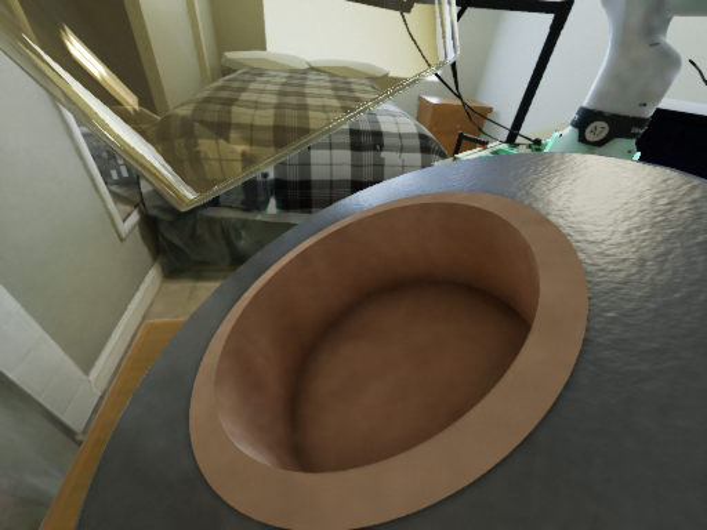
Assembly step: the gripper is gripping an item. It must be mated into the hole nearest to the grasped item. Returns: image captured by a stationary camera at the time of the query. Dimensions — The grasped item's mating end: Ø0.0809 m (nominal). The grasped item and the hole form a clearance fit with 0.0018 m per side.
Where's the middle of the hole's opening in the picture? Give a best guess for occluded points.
(353, 288)
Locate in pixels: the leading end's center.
(313, 137)
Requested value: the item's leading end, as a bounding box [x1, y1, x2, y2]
[180, 58, 460, 213]
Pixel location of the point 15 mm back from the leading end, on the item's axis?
(279, 70)
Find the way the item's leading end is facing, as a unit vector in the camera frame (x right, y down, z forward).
[0.44, 0.79, 0.44]
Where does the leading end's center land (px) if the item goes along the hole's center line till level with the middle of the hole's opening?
(372, 252)
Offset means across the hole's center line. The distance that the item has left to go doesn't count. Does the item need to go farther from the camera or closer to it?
Closer to the camera, by 12 mm.
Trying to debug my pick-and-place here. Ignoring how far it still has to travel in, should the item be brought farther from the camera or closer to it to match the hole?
Closer
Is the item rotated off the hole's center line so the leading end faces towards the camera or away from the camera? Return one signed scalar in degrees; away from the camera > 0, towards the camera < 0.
-4.1
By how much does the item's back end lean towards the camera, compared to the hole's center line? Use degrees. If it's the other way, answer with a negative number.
-4.1
